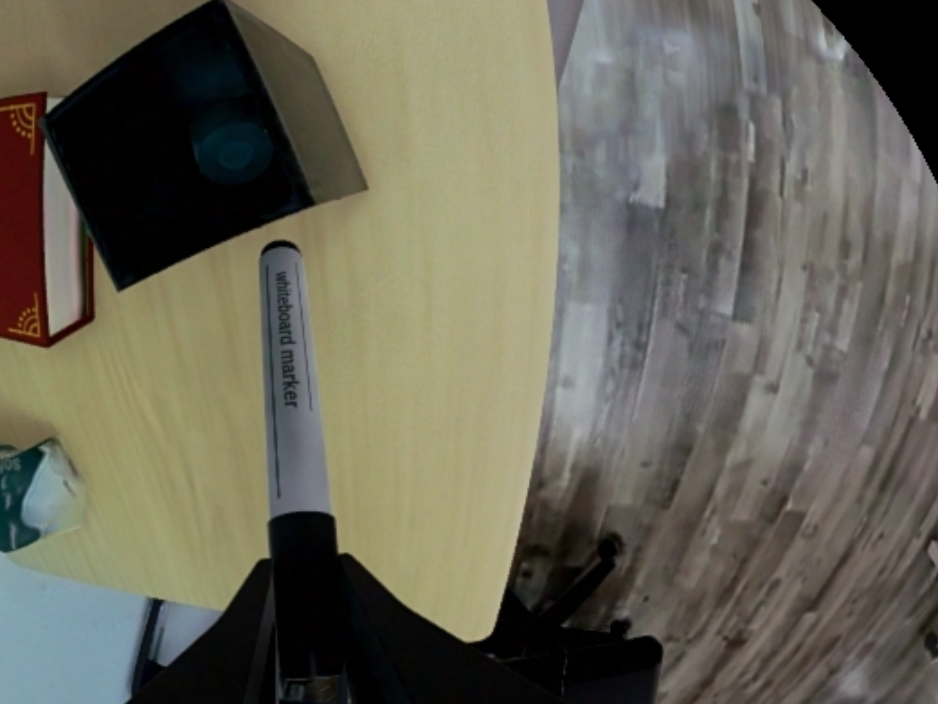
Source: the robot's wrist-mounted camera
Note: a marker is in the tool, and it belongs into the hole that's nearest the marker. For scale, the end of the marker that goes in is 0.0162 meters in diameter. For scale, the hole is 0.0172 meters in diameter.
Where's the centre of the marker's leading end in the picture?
(280, 253)
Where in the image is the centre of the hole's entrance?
(236, 155)
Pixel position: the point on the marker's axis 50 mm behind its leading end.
(288, 355)
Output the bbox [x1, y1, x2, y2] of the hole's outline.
[218, 140, 253, 169]
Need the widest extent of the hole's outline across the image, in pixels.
35 px
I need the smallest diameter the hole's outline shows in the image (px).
28 px
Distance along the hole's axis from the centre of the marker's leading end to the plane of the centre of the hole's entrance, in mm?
87.2 mm
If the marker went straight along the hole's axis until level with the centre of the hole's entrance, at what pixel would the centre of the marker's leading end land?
(235, 144)
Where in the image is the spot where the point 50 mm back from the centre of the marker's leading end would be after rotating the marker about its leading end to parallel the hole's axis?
(321, 357)
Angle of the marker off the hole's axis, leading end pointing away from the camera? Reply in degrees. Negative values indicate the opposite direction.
7
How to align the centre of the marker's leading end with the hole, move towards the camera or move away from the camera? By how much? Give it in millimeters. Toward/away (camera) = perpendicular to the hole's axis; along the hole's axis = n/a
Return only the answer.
Away, 6.2 mm
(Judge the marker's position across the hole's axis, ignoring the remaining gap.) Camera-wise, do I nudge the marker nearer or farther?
farther
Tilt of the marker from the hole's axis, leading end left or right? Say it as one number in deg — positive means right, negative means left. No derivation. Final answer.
11
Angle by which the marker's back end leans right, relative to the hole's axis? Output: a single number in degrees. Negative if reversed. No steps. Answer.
-11
